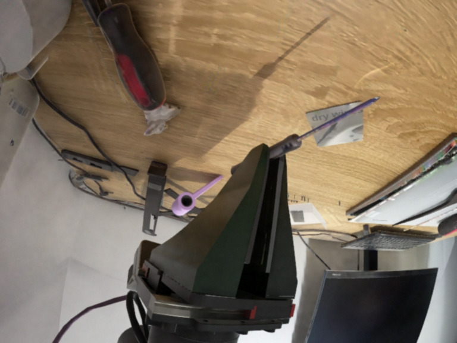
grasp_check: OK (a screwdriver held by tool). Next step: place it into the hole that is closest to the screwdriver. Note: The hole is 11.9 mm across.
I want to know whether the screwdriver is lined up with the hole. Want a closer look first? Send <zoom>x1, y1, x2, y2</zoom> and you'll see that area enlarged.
<zoom>160, 150, 260, 250</zoom>
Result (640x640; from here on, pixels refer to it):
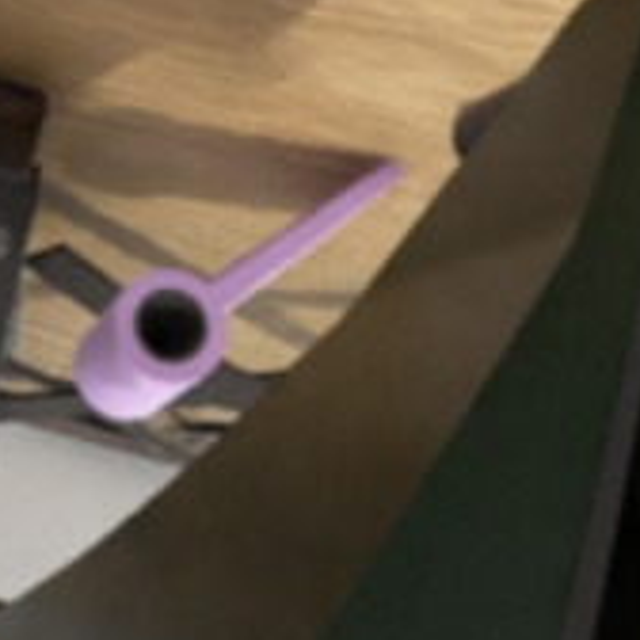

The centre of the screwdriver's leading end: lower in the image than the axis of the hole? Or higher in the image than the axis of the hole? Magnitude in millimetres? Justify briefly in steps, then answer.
Leading end at (479, 142), hole at (171, 325)
Gap along the axis ≈ 127.3 mm
Pushed straight in, it lands at (175, 377)
Its miss has a component of 50.5 px down in the image
Scale that way ≈ 5.22 px/mm
Offset = 50.5 / 5.22 = 9.7 mm
Answer: 9.7 mm lower

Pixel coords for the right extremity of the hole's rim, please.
(202, 329)

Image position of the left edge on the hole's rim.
(140, 321)

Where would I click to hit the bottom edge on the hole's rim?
(169, 357)

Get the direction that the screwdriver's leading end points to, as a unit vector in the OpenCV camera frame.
[-0.53, 0.28, 0.80]

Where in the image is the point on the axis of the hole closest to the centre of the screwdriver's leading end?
(467, 58)
